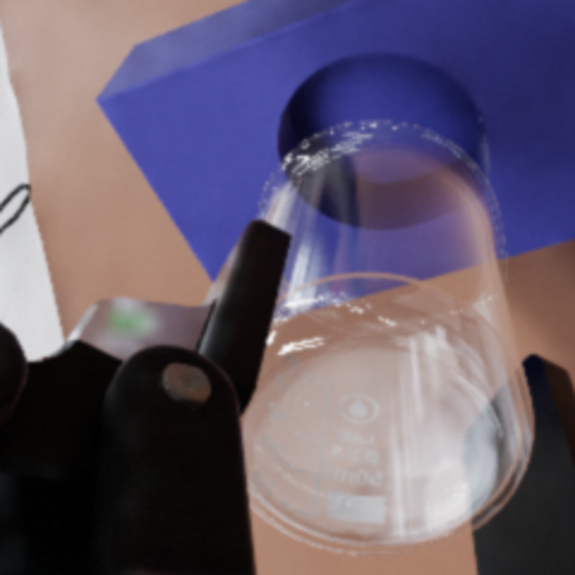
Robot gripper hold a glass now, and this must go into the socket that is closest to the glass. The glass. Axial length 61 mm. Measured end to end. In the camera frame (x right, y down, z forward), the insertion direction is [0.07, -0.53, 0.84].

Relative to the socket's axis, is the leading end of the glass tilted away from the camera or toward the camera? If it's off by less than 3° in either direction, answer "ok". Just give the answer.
Away
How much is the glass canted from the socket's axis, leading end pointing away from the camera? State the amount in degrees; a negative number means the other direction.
9
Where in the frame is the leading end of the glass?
(385, 236)
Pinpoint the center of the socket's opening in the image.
(387, 152)
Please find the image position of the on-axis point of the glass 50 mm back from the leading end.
(382, 406)
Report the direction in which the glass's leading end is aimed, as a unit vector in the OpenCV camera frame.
[0.08, -0.40, 0.91]
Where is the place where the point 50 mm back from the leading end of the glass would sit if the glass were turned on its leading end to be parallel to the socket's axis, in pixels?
(382, 444)
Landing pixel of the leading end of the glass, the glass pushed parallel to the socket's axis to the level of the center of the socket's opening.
(386, 151)
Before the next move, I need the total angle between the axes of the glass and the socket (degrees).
9°
